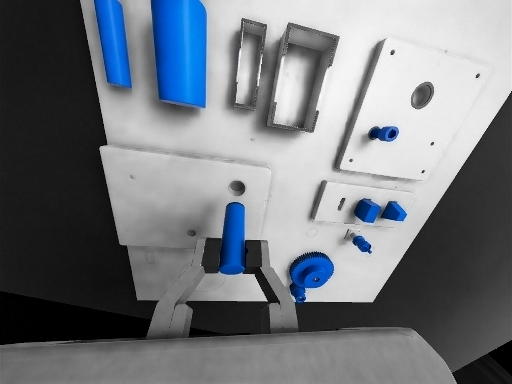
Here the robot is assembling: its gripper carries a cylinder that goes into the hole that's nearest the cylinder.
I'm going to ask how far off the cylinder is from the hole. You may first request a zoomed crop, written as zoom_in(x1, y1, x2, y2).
zoom_in(190, 170, 320, 300)
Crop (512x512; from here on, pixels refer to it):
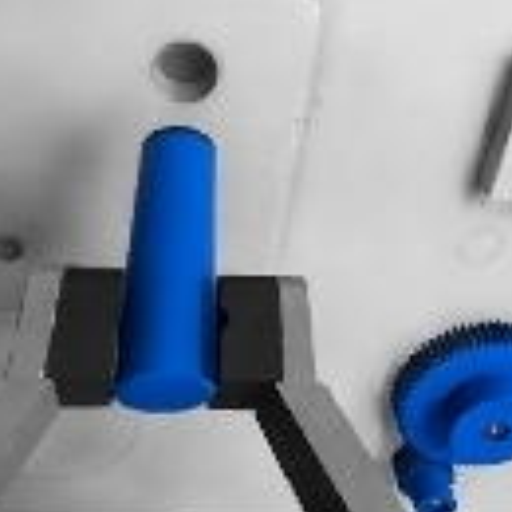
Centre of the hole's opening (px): (184, 73)
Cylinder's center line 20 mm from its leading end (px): (173, 231)
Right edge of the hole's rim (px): (217, 75)
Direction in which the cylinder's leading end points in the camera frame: [-0.05, -0.69, 0.72]
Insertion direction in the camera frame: [-0.09, -0.39, 0.92]
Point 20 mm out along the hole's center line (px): (182, 106)
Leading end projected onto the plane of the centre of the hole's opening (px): (182, 90)
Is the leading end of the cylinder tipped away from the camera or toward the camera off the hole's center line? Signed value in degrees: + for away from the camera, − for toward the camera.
-21
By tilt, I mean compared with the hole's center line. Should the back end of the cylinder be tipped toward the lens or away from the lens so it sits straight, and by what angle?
Toward the lens, 21°
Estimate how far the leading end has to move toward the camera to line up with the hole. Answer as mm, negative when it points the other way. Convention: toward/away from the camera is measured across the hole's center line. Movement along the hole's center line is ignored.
4.8
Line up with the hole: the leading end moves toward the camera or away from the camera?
Toward
